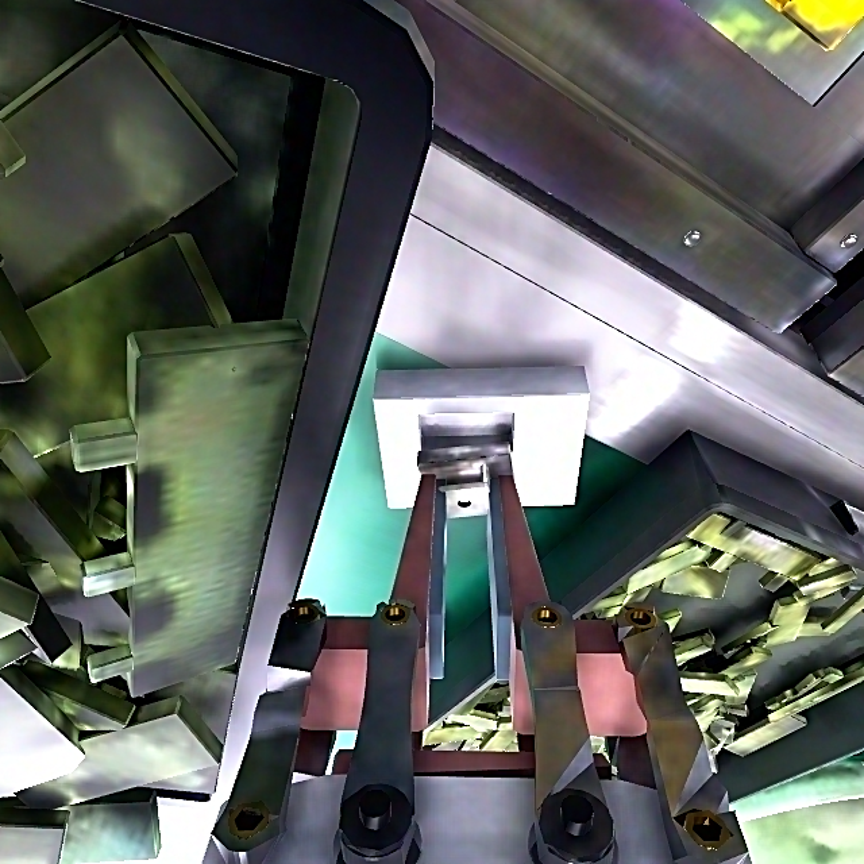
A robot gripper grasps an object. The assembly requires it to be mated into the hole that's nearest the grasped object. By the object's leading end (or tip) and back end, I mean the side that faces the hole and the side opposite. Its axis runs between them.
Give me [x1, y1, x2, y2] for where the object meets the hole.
[380, 400, 550, 570]
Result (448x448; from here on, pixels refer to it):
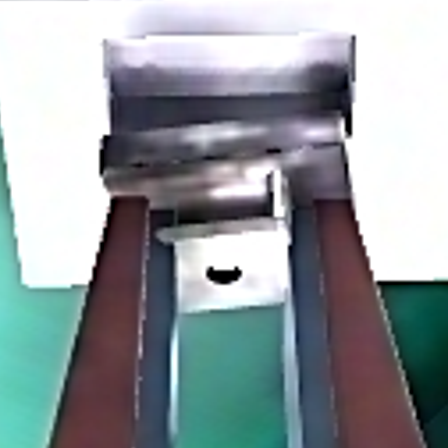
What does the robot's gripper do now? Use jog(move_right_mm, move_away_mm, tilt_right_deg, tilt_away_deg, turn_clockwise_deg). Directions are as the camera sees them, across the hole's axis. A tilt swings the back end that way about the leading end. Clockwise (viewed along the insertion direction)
jog(0.1, -2.1, 1, -1, 8)
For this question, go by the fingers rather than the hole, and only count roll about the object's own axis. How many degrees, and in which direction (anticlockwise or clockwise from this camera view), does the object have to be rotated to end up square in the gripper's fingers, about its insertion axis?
9.0°, clockwise
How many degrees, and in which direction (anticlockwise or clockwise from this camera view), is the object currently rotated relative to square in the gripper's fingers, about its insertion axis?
9.0°, anticlockwise
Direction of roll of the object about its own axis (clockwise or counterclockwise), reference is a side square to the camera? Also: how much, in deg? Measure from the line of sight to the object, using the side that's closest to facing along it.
8.2° counterclockwise
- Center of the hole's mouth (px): (229, 90)
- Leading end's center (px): (230, 169)
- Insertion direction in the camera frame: [0.02, -0.70, 0.71]
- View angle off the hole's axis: 44.6°
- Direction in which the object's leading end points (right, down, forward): [0.03, -0.71, 0.70]
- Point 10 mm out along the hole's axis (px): (230, 153)
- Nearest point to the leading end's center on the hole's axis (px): (231, 156)
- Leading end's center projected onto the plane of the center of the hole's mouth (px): (228, 103)
